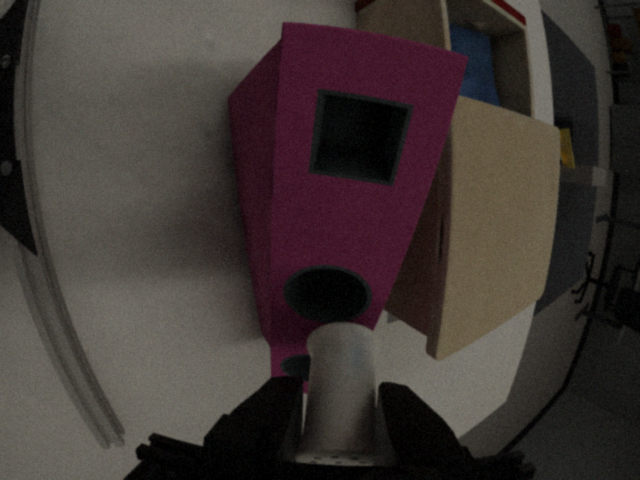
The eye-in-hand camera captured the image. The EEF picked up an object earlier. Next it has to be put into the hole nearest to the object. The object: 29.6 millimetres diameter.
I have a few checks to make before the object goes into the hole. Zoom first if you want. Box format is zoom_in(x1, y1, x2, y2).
zoom_in(190, 150, 520, 480)
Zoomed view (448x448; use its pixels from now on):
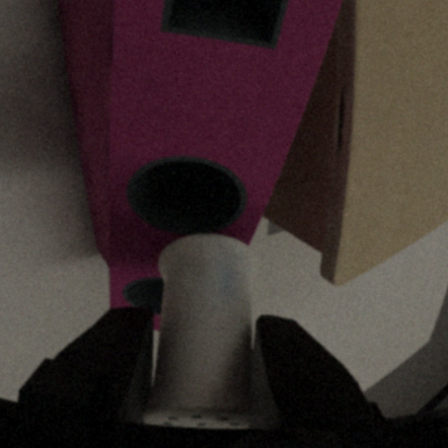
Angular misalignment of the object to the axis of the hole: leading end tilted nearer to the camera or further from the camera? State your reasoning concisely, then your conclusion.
If it were straight, the object would be seen about 58° from end-on
It's seen about 55° from end-on
Its tail end leans 58 - 55 = 3° nearer to the camera, so its leading end points further from the camera
So: Further
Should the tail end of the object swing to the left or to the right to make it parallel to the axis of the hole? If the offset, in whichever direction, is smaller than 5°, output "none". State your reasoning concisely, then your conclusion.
Leading end at (208, 263)
30 mm back along its center line: (204, 354)
If it were straight, that would be at (203, 357)
The difference has a component of 1.0 px to the right
At about 3.87 px/mm, that's 1.0 / 3.87 = 0.3 mm
Its tail end leans asin(0.3 / 30) = 1° that way, so its leading end points to the left
So: none
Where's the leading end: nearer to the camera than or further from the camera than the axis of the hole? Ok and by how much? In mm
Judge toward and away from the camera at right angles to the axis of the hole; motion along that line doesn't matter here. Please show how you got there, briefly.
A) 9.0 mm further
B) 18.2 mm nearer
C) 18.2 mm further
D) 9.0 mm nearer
Leading end at (208, 263), hole at (186, 199)
Gap along the axis ≈ 9.3 mm
Pushed straight in, it lands at (209, 238)
Its miss has a component of 37.2 px further from the camera
Scale that way ≈ 2.04 px/mm
Offset = 37.2 / 2.04 = 18.2 mm
So: C
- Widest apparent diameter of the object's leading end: 99 px
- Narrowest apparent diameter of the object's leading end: 56 px
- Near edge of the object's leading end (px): (211, 232)
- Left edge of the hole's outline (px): (132, 196)
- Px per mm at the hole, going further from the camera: 2.3
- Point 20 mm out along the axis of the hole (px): (180, 259)
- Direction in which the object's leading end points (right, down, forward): [0.08, -0.58, 0.81]
